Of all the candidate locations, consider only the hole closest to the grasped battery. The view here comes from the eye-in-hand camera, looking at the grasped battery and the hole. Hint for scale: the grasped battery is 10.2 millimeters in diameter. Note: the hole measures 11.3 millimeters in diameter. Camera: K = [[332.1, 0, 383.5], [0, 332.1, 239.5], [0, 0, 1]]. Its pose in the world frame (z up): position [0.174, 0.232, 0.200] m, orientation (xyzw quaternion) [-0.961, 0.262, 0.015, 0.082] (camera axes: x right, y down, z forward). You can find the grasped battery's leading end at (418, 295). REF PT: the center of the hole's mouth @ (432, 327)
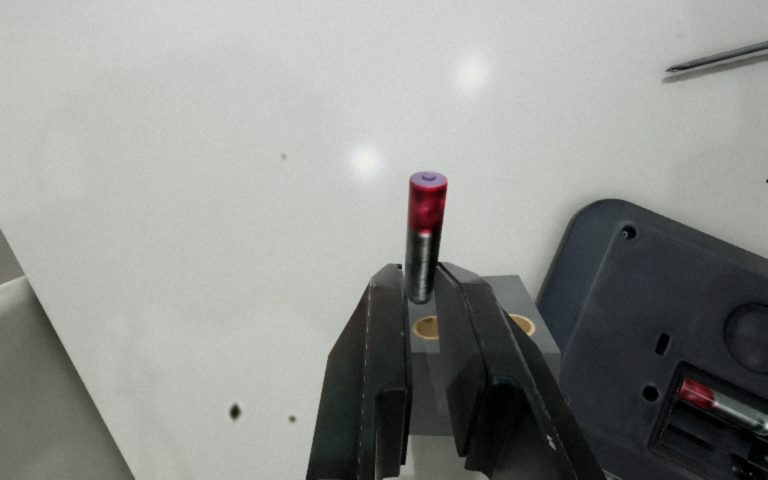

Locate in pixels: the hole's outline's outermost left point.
(415, 328)

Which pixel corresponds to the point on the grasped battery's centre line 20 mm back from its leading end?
(422, 248)

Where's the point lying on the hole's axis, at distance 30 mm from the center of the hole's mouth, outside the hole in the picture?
(425, 248)

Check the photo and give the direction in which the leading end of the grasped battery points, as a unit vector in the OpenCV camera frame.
[0.00, 0.81, 0.58]

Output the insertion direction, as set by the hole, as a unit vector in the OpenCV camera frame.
[0.12, 0.93, 0.34]

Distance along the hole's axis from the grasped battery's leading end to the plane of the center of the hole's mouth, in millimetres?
13 mm

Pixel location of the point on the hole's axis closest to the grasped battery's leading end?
(429, 294)

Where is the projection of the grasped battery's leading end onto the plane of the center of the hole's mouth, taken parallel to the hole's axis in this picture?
(421, 327)

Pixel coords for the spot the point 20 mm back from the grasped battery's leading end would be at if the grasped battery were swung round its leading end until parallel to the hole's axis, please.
(413, 240)

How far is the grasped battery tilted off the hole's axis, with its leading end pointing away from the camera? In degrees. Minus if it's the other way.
15.5

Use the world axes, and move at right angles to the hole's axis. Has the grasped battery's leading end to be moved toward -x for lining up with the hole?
no

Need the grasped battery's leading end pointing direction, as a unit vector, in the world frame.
[-0.41, -0.59, -0.70]

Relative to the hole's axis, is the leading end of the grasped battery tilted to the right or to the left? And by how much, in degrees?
7.6° left

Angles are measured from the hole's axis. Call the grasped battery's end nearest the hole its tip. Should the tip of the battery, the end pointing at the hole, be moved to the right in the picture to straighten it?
Yes

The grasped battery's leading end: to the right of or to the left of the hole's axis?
left

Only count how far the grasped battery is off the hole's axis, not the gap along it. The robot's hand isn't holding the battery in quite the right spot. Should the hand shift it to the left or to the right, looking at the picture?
It should shift it to the right.

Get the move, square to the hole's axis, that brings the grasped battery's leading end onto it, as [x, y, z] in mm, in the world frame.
[3.4, -1.6, 0.1]

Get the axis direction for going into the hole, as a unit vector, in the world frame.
[-0.37, -0.80, -0.48]
